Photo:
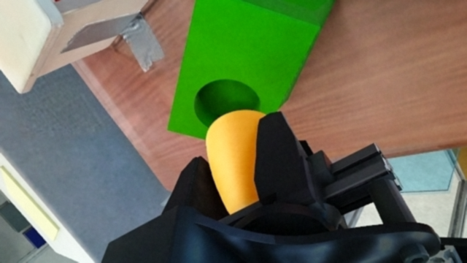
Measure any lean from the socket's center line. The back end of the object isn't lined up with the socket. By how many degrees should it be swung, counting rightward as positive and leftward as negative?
-5.7°
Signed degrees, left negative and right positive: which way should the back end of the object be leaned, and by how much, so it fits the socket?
-5.7°
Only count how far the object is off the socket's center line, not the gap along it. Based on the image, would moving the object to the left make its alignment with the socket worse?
No
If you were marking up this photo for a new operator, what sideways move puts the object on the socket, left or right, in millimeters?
Left, 8.9 mm
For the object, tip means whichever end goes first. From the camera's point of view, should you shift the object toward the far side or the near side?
The far side
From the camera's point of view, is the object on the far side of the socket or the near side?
The near side
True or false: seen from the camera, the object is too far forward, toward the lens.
True
